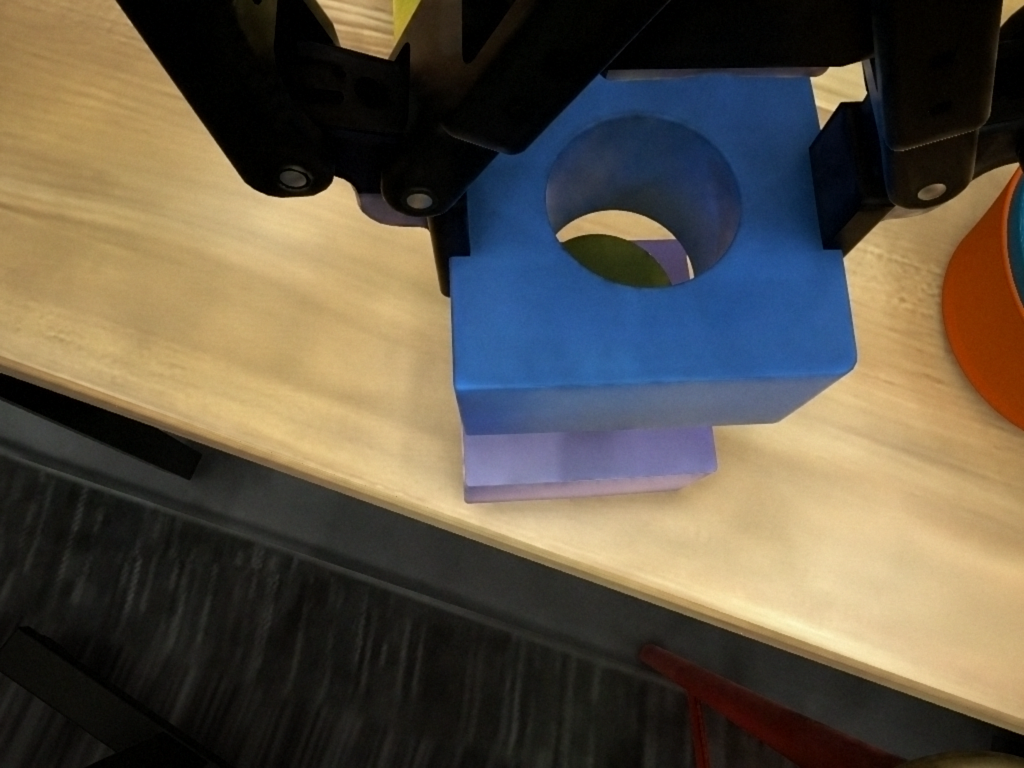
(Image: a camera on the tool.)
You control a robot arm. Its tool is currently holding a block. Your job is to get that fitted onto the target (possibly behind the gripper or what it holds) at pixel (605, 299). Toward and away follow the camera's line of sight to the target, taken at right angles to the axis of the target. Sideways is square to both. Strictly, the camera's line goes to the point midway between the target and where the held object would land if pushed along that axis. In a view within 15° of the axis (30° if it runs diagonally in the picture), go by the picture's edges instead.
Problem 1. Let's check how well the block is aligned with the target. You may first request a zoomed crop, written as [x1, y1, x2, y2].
[400, 0, 870, 470]
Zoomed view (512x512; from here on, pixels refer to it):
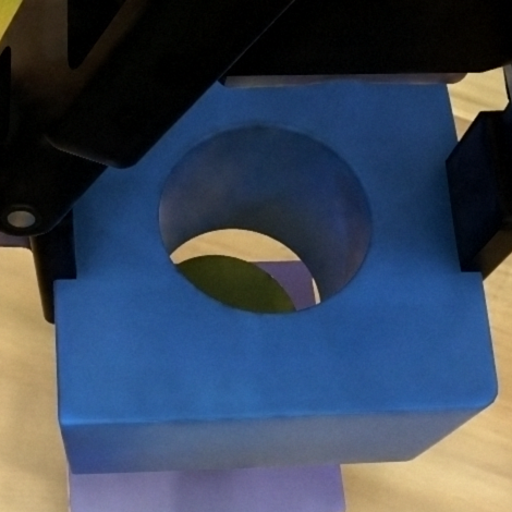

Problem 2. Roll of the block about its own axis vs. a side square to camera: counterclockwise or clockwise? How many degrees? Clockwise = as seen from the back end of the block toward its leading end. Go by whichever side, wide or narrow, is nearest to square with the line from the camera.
Counterclockwise, 22.1°

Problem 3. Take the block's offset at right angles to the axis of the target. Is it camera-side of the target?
No.

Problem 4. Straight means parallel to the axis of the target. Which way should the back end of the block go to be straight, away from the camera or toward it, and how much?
Away from the camera, 1.9 degrees.

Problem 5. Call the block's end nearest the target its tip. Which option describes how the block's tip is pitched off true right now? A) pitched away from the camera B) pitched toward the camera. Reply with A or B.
A

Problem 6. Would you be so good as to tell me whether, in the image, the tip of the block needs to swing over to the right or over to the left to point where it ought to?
It needs to swing 3.5° over to the left.

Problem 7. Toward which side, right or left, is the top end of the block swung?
left
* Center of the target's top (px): [223, 326]
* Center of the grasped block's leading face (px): [233, 304]
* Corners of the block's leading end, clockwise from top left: [62, 163], [377, 153], [425, 461], [69, 476]
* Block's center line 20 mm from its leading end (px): [248, 262]
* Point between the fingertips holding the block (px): [238, 293]
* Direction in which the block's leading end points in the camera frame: [-0.01, 0.28, 0.96]
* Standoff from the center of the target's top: 8.8 mm
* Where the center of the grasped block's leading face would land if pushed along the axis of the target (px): [225, 320]
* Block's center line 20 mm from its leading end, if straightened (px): [254, 262]
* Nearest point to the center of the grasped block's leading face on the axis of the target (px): [231, 311]
